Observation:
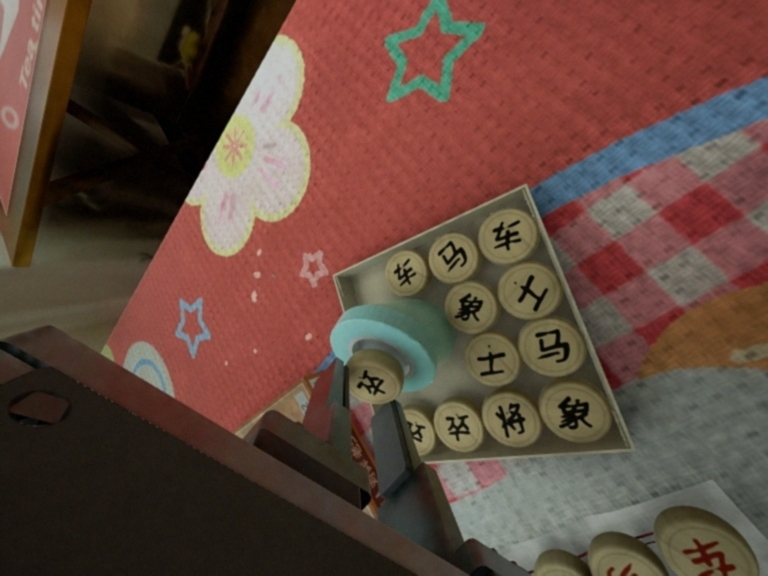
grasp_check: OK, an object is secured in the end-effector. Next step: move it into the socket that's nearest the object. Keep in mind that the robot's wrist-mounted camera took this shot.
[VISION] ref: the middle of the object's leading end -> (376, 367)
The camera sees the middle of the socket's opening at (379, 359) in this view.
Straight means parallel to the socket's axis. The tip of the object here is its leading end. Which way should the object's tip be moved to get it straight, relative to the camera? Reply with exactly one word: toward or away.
toward
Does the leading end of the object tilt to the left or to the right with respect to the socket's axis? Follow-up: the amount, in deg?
Left, 6°
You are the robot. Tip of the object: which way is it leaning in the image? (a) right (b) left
b
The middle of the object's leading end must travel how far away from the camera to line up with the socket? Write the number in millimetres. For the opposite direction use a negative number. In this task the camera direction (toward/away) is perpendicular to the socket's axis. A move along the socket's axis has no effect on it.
+0.3
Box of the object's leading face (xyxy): [349, 346, 403, 387]
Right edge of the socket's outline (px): (408, 372)
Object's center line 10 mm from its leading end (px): (372, 383)
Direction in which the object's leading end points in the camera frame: [0.17, -0.50, 0.85]
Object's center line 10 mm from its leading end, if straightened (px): (368, 385)
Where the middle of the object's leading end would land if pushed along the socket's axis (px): (380, 359)
